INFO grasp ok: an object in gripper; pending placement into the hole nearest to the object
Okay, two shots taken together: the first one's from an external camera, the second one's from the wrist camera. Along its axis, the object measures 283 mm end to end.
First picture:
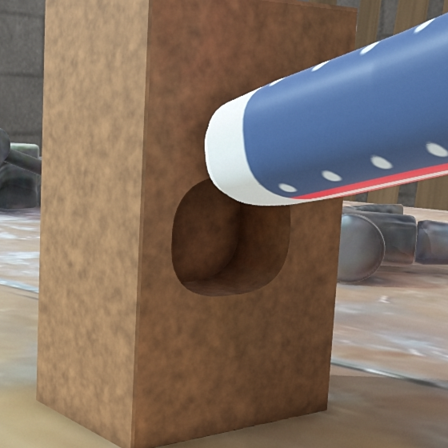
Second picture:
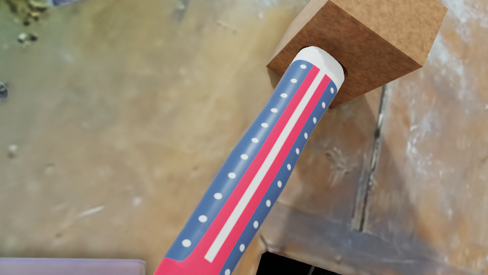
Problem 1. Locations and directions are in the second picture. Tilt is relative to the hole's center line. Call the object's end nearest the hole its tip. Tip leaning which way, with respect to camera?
Away from the camera.
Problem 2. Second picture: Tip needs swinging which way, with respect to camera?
Toward the camera.
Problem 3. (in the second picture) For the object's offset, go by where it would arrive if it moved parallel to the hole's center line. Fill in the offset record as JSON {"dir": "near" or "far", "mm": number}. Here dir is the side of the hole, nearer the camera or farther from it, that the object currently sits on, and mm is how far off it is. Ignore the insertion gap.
{"dir": "near", "mm": 19}
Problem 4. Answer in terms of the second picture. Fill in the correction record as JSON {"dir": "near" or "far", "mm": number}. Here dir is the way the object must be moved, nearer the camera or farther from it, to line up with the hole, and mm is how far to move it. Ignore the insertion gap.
{"dir": "far", "mm": 19}
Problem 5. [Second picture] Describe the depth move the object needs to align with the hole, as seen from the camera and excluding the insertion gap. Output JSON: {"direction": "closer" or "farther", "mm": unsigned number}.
{"direction": "farther", "mm": 19}
